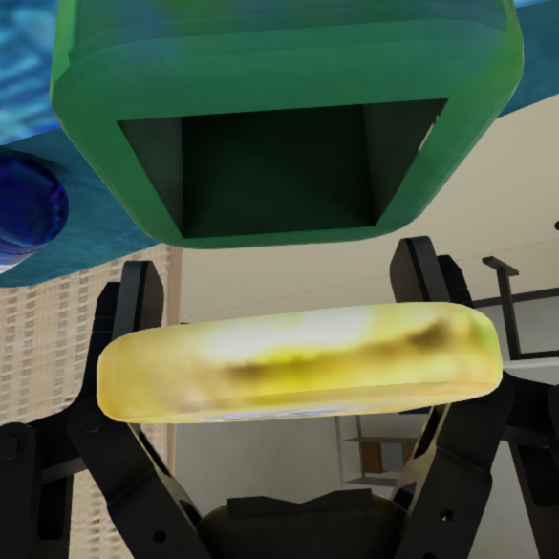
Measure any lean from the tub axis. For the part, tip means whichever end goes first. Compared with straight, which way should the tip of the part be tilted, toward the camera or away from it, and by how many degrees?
Toward the camera, 4°
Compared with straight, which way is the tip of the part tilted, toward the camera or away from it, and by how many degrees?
Away from the camera, 4°
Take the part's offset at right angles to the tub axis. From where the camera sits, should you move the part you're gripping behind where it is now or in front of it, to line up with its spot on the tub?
In front
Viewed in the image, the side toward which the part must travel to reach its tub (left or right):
Right
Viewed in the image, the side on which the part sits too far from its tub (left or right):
Left
